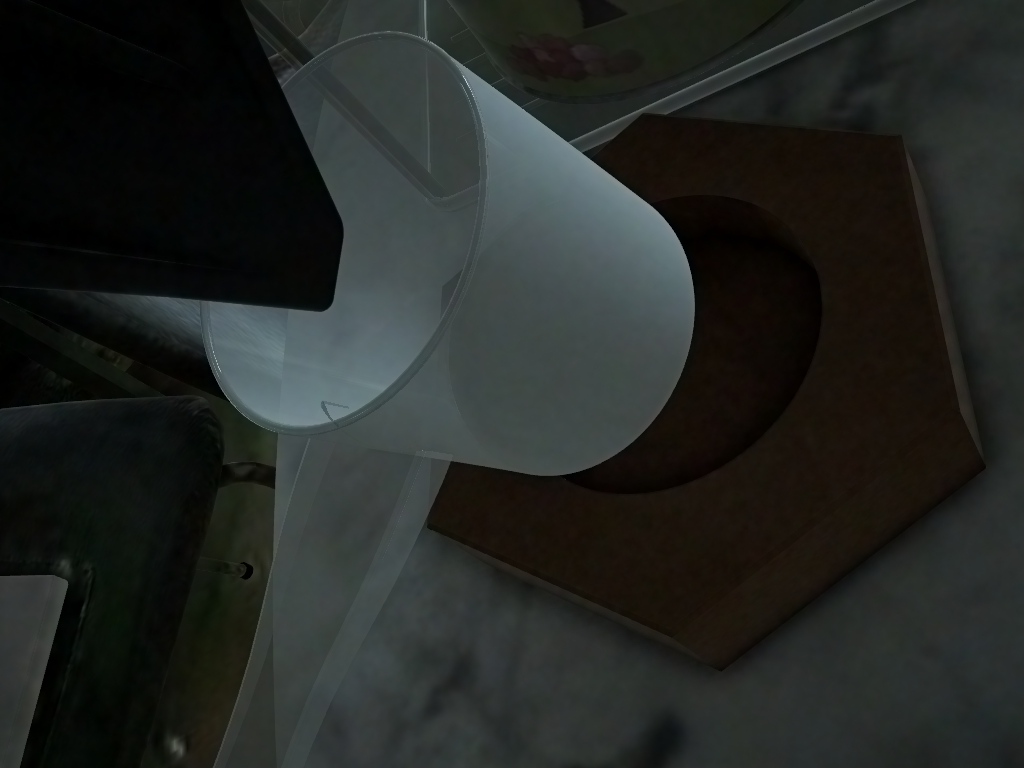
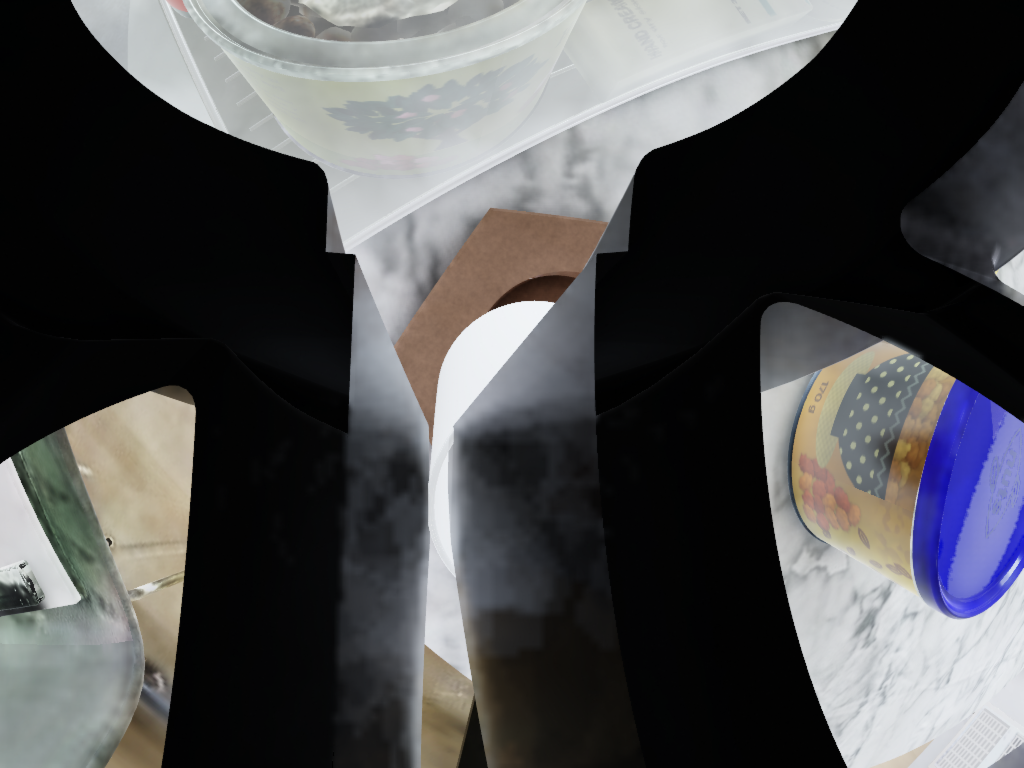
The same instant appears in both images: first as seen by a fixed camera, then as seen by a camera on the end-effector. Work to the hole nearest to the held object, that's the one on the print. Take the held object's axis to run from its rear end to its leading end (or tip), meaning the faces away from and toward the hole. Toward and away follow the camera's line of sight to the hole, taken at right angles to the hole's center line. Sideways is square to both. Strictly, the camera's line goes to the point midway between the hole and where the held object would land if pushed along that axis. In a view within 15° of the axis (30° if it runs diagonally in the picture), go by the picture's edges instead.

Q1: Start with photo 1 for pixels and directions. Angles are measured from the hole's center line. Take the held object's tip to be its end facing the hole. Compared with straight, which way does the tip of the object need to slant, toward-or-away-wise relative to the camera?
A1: Toward the camera
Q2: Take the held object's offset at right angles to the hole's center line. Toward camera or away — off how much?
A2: 6.9 mm away from the camera.
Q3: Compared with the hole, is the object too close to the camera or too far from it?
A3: Too far
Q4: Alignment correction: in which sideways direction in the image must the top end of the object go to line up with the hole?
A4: Right
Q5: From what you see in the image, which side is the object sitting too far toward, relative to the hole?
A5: The left
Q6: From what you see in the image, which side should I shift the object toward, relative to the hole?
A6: The right
